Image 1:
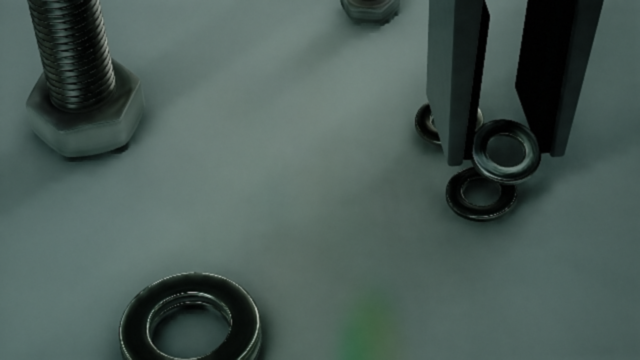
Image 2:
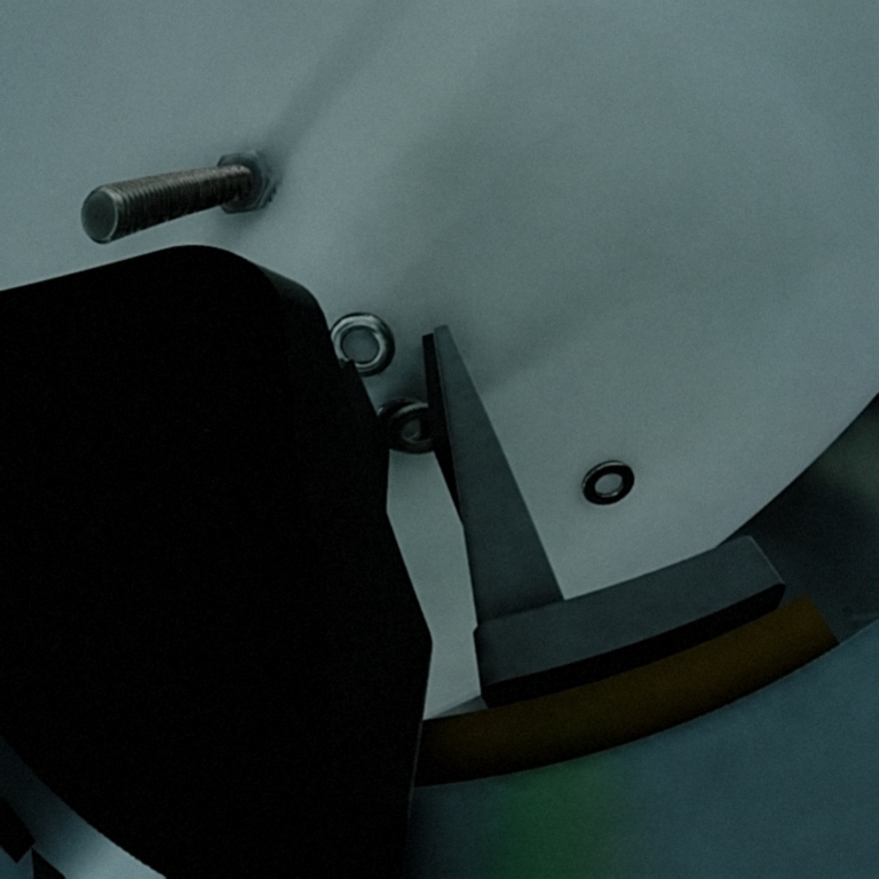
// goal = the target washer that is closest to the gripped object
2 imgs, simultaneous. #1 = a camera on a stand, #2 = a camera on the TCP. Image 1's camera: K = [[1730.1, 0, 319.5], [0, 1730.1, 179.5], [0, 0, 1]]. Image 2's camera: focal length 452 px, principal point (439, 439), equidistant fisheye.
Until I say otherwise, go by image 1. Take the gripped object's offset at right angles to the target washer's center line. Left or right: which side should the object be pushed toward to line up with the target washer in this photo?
left
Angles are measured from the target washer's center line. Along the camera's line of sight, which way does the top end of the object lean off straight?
Toward the camera
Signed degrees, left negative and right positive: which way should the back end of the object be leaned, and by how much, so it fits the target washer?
-9°
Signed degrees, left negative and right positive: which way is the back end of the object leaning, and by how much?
+9°
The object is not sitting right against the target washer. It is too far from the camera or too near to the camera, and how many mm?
Too far from the camera, by 5.6 mm.
